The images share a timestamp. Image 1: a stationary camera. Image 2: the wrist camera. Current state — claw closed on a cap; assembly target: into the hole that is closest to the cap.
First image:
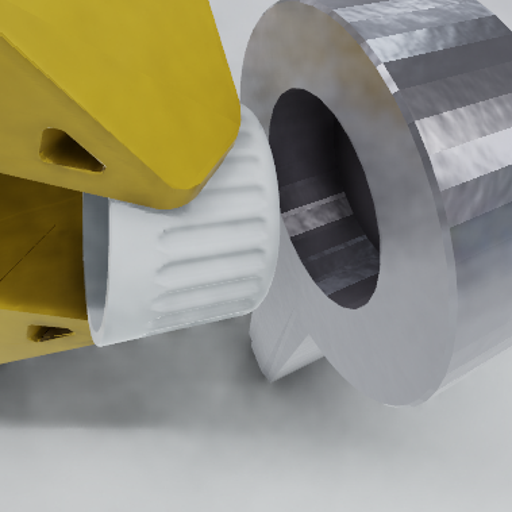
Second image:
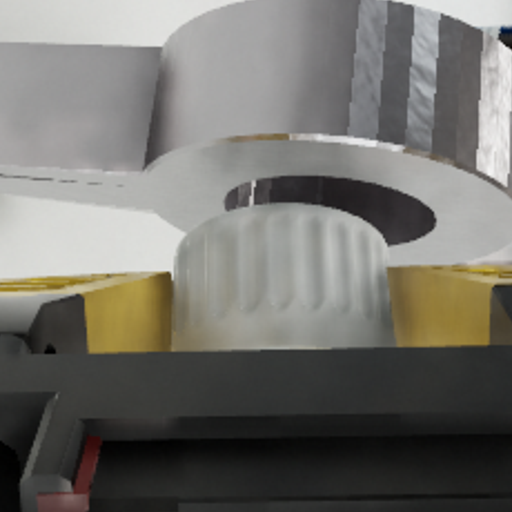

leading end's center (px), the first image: x=244, y=203
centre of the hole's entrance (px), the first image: x=316, y=196
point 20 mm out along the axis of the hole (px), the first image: x=171, y=245
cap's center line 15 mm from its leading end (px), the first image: x=135, y=214
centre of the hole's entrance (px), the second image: x=328, y=214
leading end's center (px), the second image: x=280, y=248
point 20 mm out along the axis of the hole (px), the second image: x=316, y=351
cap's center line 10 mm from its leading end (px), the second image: x=283, y=316
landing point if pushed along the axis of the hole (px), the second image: x=286, y=197
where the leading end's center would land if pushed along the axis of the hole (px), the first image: x=290, y=187
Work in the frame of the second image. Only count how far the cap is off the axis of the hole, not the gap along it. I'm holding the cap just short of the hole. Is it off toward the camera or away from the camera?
It's off toward the camera.
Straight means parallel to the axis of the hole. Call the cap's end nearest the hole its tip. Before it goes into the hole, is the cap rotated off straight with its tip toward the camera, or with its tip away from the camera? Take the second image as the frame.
It's rotated with its tip away from the camera.
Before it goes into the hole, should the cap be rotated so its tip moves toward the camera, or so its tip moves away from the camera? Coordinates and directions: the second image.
It should be rotated so its tip moves toward the camera.
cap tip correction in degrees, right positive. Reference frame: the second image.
7
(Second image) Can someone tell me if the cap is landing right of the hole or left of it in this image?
It's landing left of it.
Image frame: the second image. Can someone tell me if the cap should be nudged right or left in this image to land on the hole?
It should be nudged right.
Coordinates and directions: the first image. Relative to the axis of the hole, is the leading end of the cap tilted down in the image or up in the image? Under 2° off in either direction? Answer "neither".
down
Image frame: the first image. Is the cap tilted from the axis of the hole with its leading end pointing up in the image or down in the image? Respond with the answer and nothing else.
down
